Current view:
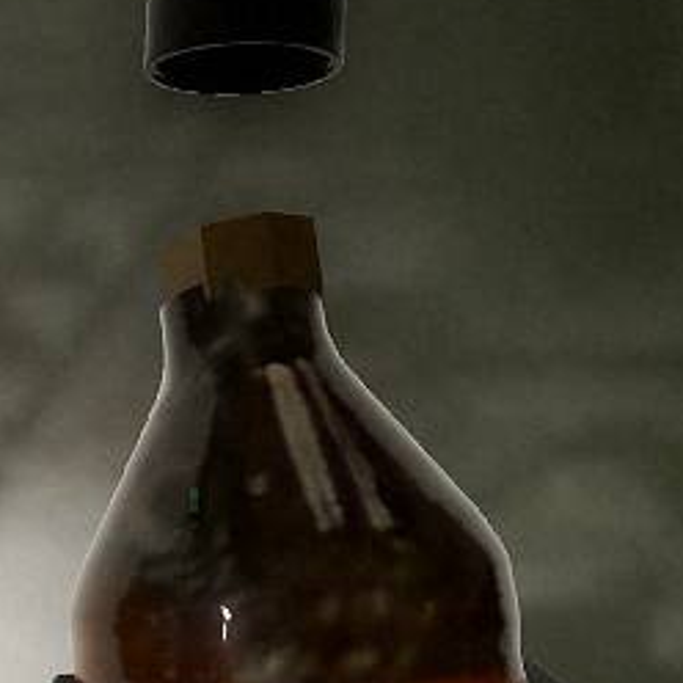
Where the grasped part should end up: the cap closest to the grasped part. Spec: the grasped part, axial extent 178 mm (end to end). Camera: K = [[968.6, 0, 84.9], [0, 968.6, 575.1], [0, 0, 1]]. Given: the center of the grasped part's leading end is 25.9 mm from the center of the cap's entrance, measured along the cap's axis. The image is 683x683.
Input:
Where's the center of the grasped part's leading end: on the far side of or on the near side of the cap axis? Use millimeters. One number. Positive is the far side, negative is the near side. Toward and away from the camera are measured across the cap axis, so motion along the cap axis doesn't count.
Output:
0
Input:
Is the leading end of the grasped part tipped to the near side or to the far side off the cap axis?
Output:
far side
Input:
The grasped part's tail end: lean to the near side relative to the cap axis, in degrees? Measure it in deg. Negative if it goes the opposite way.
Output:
13.1
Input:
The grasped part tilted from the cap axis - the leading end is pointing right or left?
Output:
left
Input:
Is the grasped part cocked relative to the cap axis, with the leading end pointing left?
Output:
yes
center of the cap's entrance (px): [241, 69]
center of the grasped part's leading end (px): [238, 242]
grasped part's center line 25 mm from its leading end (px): [260, 393]
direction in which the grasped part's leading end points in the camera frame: [-0.14, -0.99, 0.03]
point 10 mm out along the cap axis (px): [238, 138]
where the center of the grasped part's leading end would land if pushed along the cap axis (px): [246, 70]
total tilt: 16.9°
